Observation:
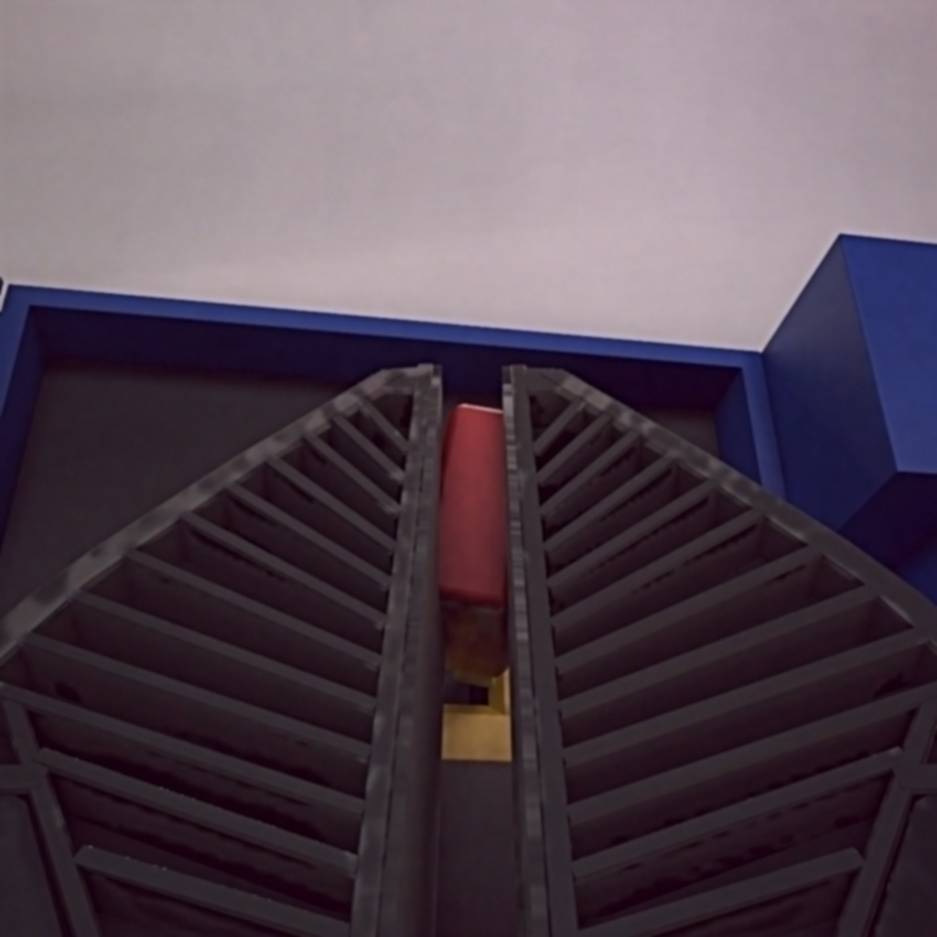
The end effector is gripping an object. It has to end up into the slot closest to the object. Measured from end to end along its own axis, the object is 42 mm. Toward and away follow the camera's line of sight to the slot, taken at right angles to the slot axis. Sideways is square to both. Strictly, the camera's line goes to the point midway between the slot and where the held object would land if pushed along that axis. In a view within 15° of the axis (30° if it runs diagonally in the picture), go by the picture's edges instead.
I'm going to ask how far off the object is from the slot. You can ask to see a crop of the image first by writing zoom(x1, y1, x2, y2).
zoom(270, 320, 710, 760)
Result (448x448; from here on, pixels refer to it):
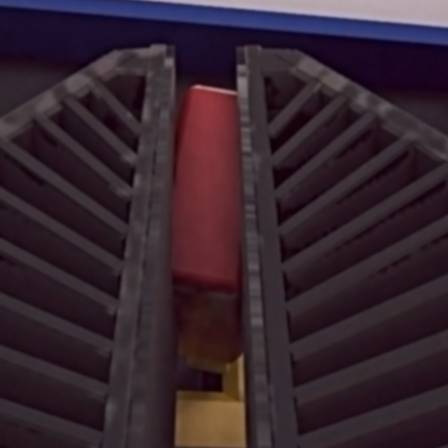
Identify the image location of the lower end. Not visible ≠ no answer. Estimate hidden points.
[217, 320]
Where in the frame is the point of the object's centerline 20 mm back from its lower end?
[215, 267]
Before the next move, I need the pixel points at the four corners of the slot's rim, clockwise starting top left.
[164, 268], [231, 272], [234, 397], [163, 394]
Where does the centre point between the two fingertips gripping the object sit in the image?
[209, 182]
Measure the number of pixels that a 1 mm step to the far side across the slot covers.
8.4
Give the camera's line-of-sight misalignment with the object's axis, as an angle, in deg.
14 degrees
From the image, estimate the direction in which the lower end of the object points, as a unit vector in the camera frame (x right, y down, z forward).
[0.02, 0.39, 0.92]
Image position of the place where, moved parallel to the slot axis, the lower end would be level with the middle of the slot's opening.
[213, 328]
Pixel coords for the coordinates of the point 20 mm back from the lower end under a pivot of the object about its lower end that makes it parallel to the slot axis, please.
[252, 241]
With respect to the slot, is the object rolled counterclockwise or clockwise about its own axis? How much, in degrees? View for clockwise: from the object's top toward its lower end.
clockwise, 11 degrees
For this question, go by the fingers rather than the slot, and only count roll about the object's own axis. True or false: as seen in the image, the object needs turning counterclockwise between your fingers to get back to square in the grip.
True
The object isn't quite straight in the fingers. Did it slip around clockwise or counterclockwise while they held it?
It slipped around clockwise, 11 degrees.
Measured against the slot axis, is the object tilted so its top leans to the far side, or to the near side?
near side
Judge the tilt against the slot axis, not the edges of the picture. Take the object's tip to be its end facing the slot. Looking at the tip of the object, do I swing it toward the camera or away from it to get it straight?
Toward
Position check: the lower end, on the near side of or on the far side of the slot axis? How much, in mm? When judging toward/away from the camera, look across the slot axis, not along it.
far side, 1.0 mm
